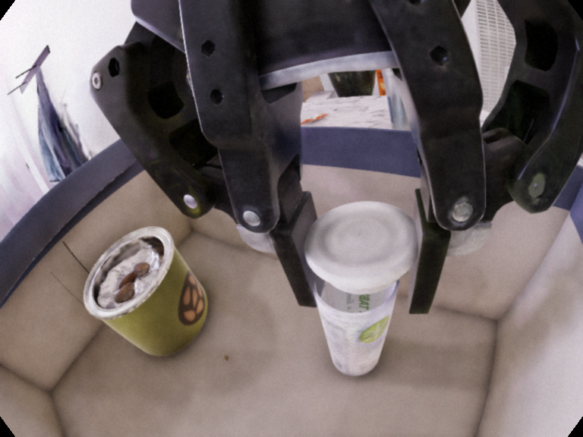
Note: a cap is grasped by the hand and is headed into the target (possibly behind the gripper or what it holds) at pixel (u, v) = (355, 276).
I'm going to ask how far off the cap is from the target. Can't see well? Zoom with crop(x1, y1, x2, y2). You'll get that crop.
crop(240, 130, 440, 330)
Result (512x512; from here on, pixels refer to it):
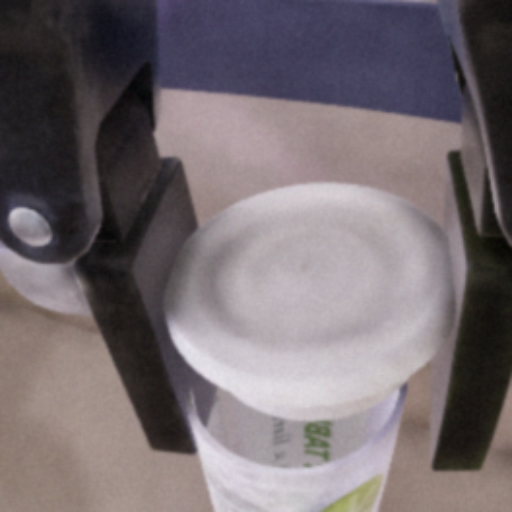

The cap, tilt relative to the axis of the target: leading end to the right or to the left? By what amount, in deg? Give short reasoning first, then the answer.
Leading end at (316, 331)
10 mm back along its center line: (311, 272)
If it were straight, that would be at (316, 274)
The difference has a component of 4.7 px to the left
At about 8.63 px/mm, that's 4.7 / 8.63 = 0.5 mm
Its tail end leans asin(0.5 / 10) = 3° that way, so its leading end points to the right
Answer: 3° right

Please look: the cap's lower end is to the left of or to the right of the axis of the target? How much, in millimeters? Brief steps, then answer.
Leading end at (316, 331), target at (295, 375)
Gap along the axis ≈ 6.4 mm
Pushed straight in, it lands at (316, 362)
Its miss has a component of 21.4 px to the right
Scale that way ≈ 7.51 px/mm
Offset = 21.4 / 7.51 = 2.8 mm
Answer: 2.8 mm right

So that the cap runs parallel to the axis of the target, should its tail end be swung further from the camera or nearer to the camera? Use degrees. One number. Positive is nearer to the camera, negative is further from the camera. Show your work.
If it were straight, the cap would be seen about 40° from end-on
It's seen about 43° from end-on
Its tail end leans 43 - 40 = 3° further from the camera, so its leading end points nearer to the camera
Answer: 3

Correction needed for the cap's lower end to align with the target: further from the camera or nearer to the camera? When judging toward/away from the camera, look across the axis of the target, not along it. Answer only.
nearer

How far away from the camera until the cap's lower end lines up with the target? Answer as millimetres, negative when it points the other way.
-2.1
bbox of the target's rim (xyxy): [191, 298, 400, 467]
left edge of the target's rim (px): (190, 376)
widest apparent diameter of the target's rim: 209 px
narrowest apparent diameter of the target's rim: 168 px
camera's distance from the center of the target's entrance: 8.3 cm
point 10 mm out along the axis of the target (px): (293, 325)
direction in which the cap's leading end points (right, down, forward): [0.26, 0.79, 0.56]
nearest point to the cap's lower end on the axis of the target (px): (294, 344)
